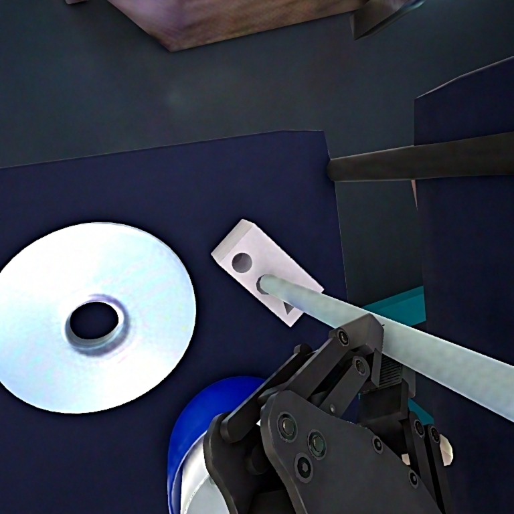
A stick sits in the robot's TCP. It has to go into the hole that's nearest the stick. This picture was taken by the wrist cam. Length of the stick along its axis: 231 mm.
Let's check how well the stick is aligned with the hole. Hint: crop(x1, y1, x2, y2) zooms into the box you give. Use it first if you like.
crop(230, 220, 330, 320)
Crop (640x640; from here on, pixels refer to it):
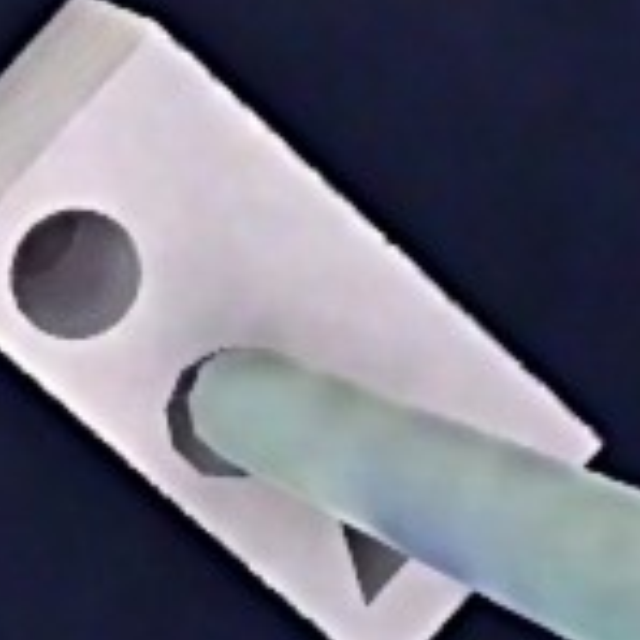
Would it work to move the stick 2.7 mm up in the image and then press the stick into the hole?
No. That move goes the wrong way. Tilt the stick's tail end 4.4 degrees left and 4.1 degrees down in the image, pivoting on its leading end. Move the stick 2.7 mm down in the image. Then guide it straight in.
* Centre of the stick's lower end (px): (243, 402)
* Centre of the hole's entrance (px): (231, 413)
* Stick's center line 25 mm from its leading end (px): (320, 437)
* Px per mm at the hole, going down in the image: 8.7
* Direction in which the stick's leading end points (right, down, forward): [-0.29, -0.08, 0.95]
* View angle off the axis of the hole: 18.6 degrees
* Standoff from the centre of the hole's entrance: 6.7 mm
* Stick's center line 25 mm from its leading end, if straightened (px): (302, 455)
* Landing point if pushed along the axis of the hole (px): (229, 389)
